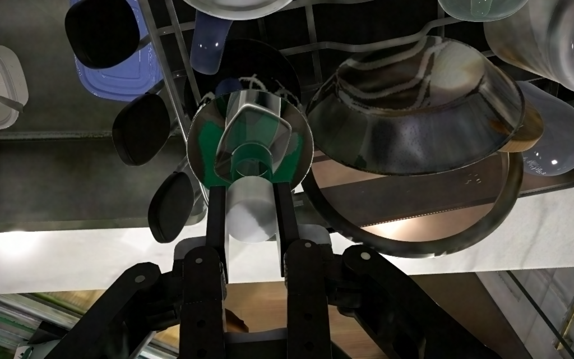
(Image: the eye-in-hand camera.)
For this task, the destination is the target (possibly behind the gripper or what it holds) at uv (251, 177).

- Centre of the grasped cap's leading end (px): (252, 198)
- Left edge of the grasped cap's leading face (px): (225, 198)
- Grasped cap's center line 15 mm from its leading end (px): (252, 217)
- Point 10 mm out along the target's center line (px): (251, 187)
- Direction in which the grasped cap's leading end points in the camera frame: [-0.08, -0.51, 0.86]
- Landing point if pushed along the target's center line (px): (252, 183)
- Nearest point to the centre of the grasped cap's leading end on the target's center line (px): (251, 192)
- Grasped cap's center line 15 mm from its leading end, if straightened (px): (252, 217)
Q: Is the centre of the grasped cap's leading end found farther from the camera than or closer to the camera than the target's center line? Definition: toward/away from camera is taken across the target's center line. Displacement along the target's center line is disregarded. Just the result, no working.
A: Farther
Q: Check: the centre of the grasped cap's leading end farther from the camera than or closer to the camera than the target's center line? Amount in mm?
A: Farther, 3.3 mm
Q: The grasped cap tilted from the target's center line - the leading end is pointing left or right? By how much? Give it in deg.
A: 0°
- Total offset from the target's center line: 3.3 mm
